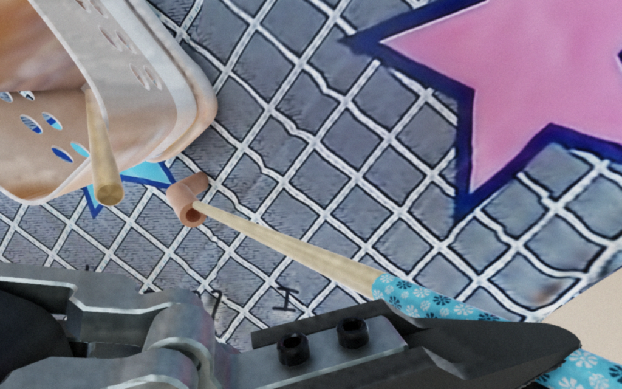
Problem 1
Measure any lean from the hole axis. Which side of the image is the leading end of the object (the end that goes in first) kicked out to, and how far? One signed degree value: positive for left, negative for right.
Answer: 6°
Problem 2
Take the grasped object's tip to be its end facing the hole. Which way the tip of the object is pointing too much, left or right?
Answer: It points too much to the left.
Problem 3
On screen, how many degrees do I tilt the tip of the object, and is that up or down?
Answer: 9°, up
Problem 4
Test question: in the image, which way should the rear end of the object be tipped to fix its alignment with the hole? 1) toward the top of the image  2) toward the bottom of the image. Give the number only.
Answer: 2
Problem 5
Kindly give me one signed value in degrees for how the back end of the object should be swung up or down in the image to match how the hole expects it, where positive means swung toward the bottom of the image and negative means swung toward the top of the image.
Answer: +9°
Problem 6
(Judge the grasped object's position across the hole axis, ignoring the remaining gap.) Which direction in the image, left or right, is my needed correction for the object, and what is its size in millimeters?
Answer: Left, 2 mm
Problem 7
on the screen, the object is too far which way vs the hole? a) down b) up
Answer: b
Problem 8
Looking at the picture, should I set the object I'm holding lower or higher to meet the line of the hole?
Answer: lower
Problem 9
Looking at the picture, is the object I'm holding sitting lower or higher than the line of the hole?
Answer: higher
